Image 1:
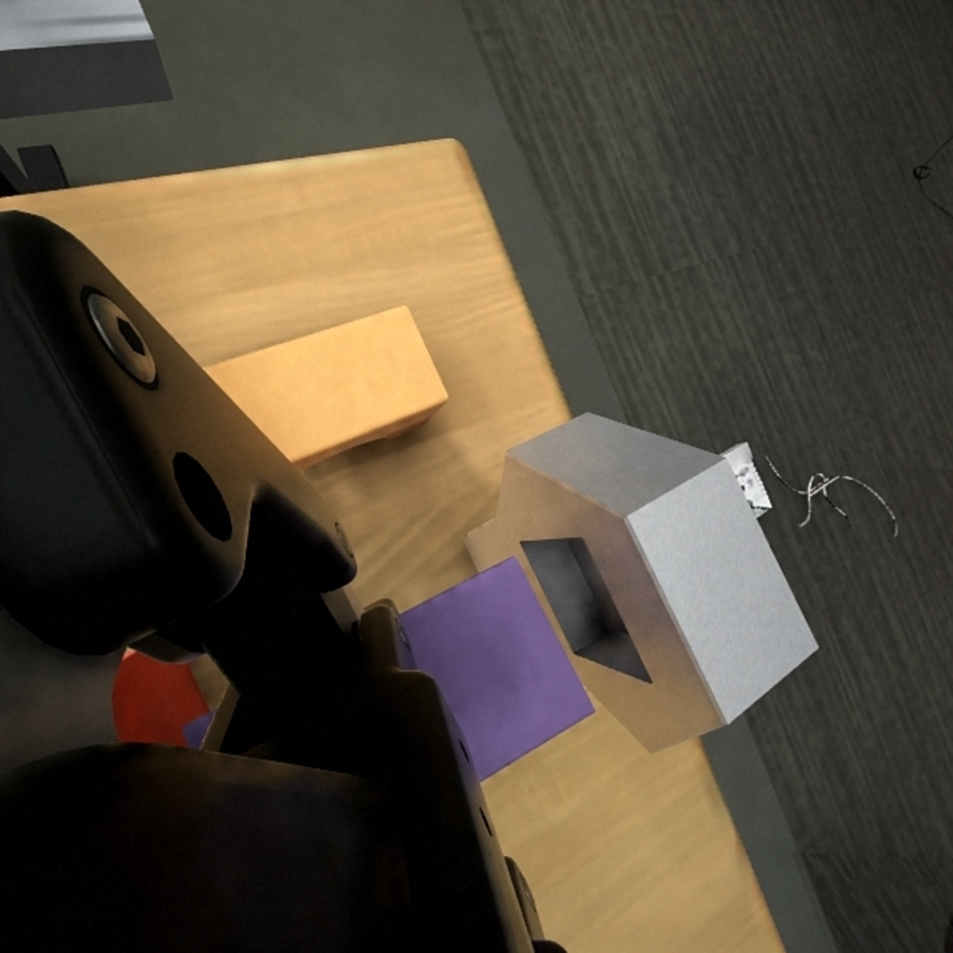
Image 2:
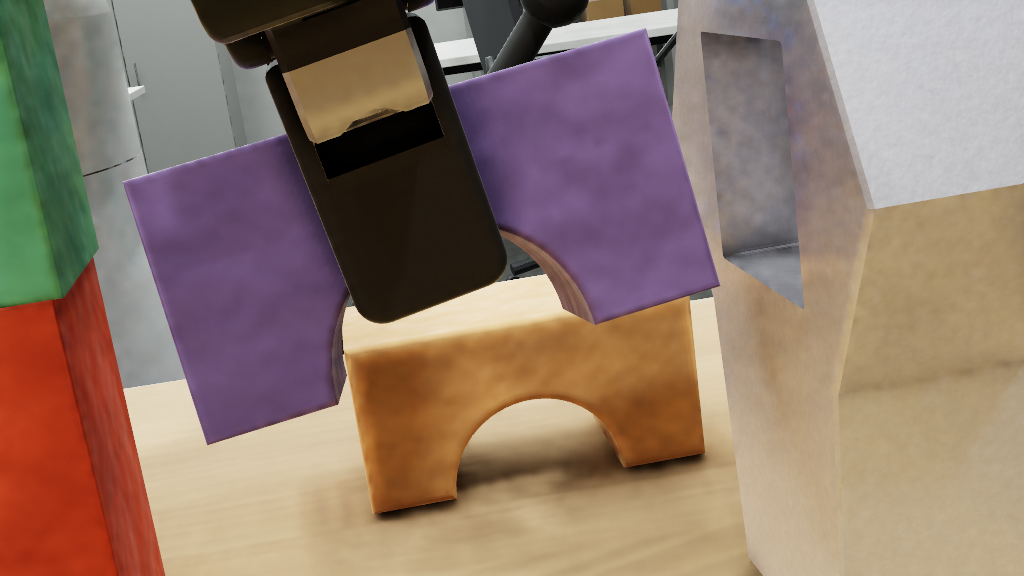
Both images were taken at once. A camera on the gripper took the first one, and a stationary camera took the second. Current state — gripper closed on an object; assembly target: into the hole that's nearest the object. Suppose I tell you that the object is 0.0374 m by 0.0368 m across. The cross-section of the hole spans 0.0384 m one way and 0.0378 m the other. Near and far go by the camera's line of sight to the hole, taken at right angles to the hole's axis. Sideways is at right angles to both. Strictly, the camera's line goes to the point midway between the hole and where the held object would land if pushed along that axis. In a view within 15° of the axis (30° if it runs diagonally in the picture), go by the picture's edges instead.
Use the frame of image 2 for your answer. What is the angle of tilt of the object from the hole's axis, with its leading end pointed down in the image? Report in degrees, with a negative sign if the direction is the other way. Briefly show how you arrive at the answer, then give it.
Leading end at [658, 163]
50 mm back along its center line: [342, 258]
If it were straight, that would be at [332, 217]
The difference has a component of 43.1 px down in the image
At about 6.72 px/mm, that's 43.1 / 6.72 = 6.4 mm
Its back end leans asin(6.4 / 50) = 7° that way, so its leading end points up in the image
So: -7
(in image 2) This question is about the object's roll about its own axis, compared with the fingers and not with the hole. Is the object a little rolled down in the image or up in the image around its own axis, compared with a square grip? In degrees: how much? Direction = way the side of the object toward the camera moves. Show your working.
Across its leading end, its midline runs from [623, 44] to [692, 280]
Square in the fingers, that would run from [629, 44] to [684, 276]
So it's rolled about 14° up in the image
So: 14 deg up
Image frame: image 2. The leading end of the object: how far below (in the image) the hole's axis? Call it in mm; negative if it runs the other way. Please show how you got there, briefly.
Leading end at [658, 163], hole at [748, 161]
Gap along the axis ≈ 14.0 mm
Pushed straight in, it lands at [745, 149]
Its miss has a component of 12.8 px up in the image
Scale that way ≈ 6.52 px/mm
Offset = 12.8 / 6.52 = 2.0 mm
So: -2.0
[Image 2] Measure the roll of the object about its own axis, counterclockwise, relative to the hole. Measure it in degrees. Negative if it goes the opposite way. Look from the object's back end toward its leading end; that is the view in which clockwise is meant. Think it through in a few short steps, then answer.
Across its leading end, its midline runs from [623, 44] to [692, 280]
Matched to the hole, that would run from [628, 43] to [686, 277]
So it's rolled about 11° counterclockwise
So: 11
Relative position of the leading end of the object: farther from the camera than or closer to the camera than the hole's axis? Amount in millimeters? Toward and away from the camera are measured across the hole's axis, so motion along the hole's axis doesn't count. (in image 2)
0.5 mm farther
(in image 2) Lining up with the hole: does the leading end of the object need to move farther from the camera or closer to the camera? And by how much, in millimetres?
0.5 mm closer
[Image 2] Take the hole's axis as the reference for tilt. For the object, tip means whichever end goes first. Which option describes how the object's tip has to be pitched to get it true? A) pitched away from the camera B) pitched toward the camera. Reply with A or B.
A
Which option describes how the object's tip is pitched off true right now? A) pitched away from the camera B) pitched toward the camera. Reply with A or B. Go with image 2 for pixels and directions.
B
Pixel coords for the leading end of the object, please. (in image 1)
[536, 628]
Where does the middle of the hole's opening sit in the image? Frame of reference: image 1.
[577, 603]
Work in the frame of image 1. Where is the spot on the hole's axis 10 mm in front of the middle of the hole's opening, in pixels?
[547, 622]
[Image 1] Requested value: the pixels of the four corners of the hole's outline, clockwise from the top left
[518, 541], [582, 536], [654, 685], [573, 654]
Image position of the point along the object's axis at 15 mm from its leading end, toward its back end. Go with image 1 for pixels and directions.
[483, 657]
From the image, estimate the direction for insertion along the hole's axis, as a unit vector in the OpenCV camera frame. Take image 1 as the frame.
[0.85, -0.41, 0.33]
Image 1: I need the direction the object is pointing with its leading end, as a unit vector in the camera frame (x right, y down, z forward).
[0.89, -0.42, 0.21]
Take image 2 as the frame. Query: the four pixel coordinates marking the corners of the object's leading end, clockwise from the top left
[604, 59], [647, 26], [722, 286], [667, 275]
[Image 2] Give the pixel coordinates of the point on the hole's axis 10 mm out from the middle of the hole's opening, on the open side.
[686, 171]
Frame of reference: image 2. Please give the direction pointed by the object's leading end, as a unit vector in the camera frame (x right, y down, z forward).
[0.95, -0.29, 0.07]
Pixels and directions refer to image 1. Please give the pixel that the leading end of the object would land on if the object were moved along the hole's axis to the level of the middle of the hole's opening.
[579, 601]
